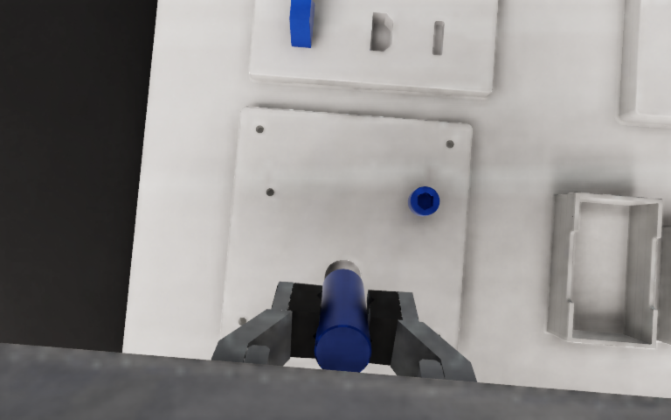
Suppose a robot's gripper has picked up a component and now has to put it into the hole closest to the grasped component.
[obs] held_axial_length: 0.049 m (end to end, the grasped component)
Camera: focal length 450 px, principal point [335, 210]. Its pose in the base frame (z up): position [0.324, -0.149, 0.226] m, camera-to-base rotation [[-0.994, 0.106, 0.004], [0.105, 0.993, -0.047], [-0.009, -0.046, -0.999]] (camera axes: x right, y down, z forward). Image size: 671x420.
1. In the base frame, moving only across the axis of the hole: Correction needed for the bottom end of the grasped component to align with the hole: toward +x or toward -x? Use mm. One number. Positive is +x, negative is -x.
-0.3
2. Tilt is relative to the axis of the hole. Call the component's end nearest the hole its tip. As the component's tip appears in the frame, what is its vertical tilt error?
Tip tilted up
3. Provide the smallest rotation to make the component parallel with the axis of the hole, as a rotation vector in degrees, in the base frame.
[14, -2, 0]
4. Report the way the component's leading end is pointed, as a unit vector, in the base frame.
[-0.03, -0.24, -0.97]
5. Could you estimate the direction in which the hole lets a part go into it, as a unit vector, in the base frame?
[0.00, 0.00, -1.00]
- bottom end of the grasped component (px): [343, 288]
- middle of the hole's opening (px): [343, 278]
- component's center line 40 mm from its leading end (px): [343, 337]
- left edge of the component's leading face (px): [322, 288]
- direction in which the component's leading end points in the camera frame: [0.02, -0.19, 0.98]
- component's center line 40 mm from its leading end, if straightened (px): [344, 305]
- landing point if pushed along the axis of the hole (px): [342, 278]
